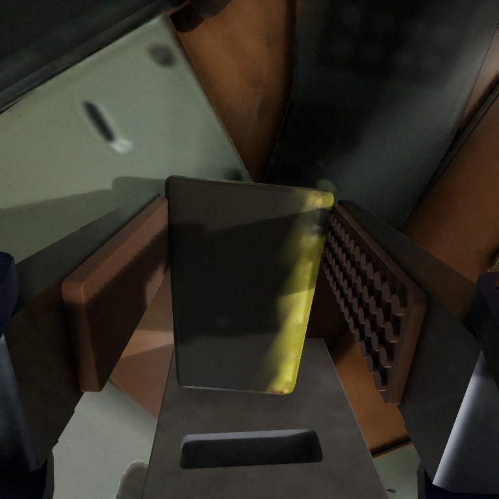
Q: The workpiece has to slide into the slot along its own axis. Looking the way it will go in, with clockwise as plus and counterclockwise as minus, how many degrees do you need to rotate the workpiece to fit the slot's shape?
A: -4.1°
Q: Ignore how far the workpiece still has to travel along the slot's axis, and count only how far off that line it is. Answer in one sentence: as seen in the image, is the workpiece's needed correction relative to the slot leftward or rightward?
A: Its needed correction is rightward.
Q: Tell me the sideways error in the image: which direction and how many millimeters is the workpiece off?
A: Left, 5.2 mm
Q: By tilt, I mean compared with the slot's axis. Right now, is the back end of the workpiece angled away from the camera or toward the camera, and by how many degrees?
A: Away from the camera, 9.8 degrees
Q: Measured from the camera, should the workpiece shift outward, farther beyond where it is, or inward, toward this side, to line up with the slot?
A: Inward
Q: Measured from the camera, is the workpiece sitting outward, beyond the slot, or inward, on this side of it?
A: Outward
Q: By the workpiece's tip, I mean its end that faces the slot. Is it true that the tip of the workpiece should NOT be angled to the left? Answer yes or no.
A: yes
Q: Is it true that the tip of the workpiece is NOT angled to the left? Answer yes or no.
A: no
